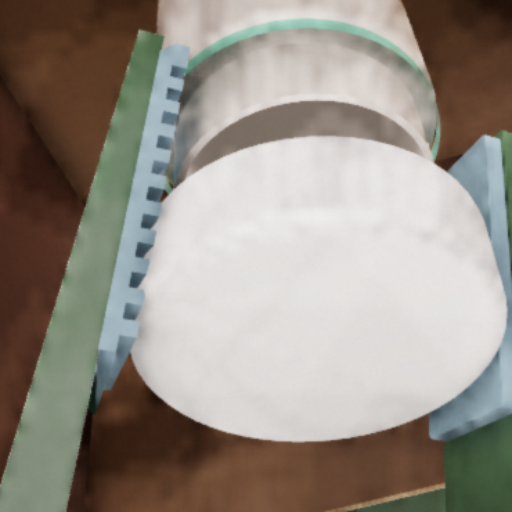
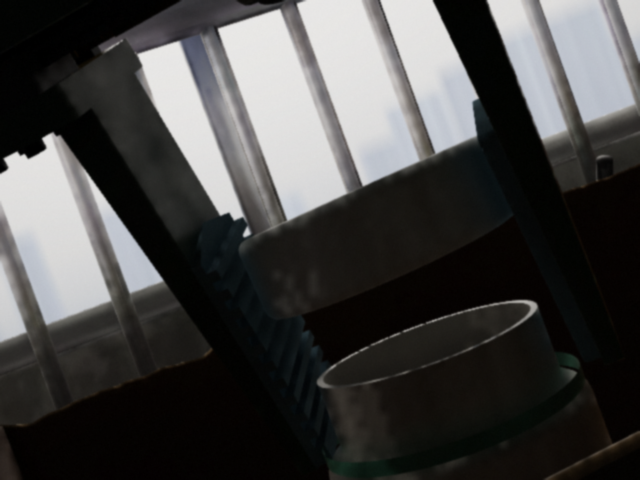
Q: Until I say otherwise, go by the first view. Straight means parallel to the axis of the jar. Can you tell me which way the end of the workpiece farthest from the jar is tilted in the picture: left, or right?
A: Left
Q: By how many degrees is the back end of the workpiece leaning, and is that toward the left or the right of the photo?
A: 4°, toward the left.
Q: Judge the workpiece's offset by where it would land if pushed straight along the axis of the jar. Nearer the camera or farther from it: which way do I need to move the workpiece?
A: Farther from it.
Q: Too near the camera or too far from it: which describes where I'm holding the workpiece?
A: Too near the camera.
